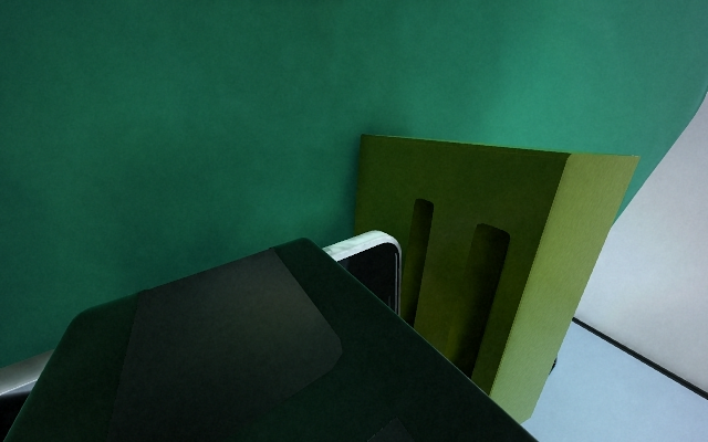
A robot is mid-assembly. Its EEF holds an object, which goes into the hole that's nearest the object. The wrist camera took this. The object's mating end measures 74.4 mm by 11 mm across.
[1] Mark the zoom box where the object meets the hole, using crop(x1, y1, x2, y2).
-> crop(310, 150, 570, 410)
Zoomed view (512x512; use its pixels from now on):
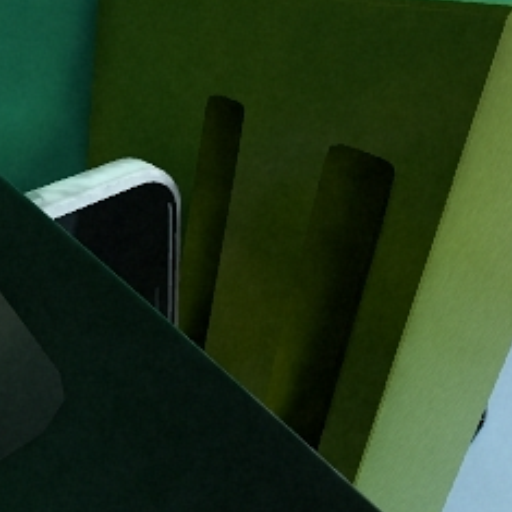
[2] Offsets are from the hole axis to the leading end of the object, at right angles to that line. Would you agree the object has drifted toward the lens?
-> No
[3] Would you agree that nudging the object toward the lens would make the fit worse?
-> No
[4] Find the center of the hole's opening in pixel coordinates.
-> x=201, y=248
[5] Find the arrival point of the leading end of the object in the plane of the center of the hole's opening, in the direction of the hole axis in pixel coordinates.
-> x=186, y=275
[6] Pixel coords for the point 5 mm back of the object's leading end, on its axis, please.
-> x=153, y=288
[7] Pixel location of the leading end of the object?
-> x=168, y=280
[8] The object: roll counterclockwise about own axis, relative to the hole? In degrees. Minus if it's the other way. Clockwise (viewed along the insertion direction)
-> -1
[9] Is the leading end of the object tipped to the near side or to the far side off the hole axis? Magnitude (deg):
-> Far side, 1°
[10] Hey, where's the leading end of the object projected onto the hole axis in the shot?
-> x=182, y=252
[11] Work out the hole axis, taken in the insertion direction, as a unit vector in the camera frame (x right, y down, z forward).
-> [0.91, -0.09, 0.41]
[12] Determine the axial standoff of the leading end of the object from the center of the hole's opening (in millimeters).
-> 5.7 mm
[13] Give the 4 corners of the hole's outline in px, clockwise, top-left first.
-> x=206, y=89, x=246, y=105, x=197, y=391, x=168, y=355
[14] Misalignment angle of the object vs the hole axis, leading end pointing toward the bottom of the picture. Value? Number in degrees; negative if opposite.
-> -12
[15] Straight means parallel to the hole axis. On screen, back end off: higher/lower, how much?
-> Lower, 12°
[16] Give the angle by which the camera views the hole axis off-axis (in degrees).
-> 55°
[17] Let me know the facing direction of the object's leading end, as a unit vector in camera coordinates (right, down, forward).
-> [0.83, -0.27, 0.48]
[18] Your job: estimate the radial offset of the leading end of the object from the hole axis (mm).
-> 11.1 mm
